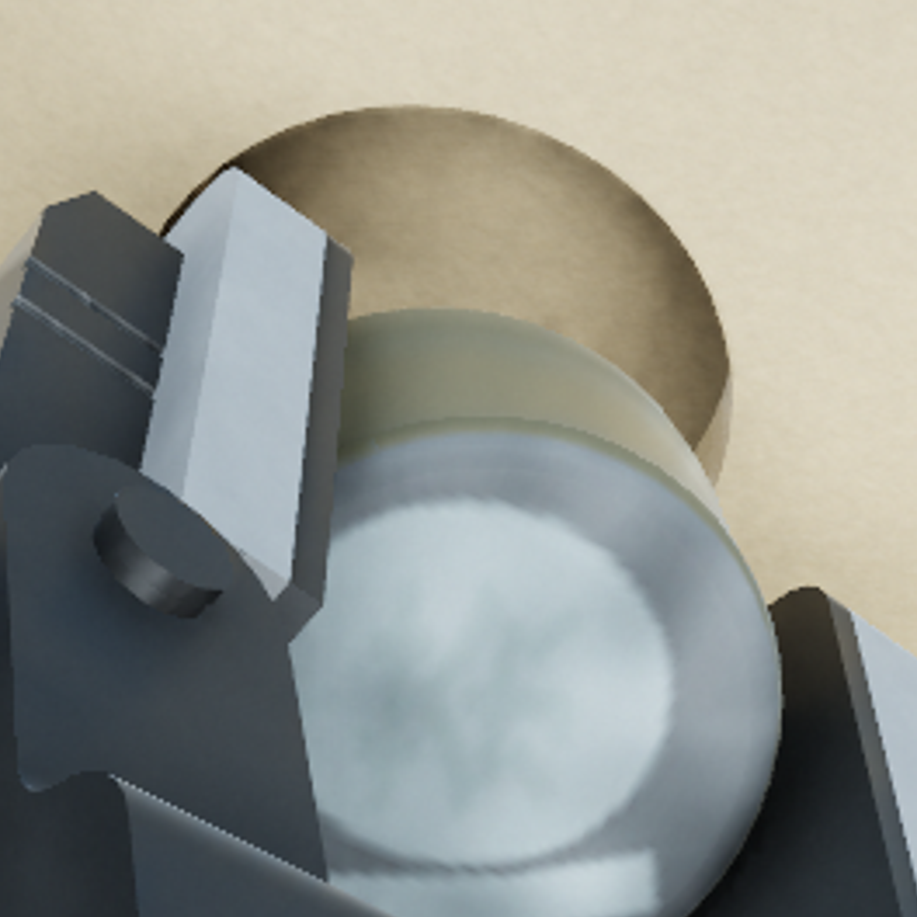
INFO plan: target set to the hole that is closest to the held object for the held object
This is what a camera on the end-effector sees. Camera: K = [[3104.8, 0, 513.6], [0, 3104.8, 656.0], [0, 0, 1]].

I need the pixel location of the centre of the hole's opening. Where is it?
(423, 396)
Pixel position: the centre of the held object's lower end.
(424, 601)
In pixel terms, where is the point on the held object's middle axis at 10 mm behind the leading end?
(452, 673)
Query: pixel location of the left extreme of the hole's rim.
(121, 329)
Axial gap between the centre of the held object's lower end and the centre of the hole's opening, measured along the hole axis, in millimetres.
21.7 mm
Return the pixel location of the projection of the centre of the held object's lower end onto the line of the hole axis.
(379, 589)
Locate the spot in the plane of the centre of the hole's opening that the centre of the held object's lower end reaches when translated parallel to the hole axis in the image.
(464, 408)
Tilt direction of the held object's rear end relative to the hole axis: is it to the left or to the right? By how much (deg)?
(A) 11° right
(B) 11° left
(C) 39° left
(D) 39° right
A
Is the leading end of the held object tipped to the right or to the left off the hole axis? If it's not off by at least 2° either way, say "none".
left
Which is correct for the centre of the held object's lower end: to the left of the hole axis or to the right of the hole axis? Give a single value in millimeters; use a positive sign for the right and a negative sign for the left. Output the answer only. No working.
2.4
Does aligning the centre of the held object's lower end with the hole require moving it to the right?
no
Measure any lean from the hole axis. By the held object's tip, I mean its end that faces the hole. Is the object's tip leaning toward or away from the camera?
It's leaning away from the camera.
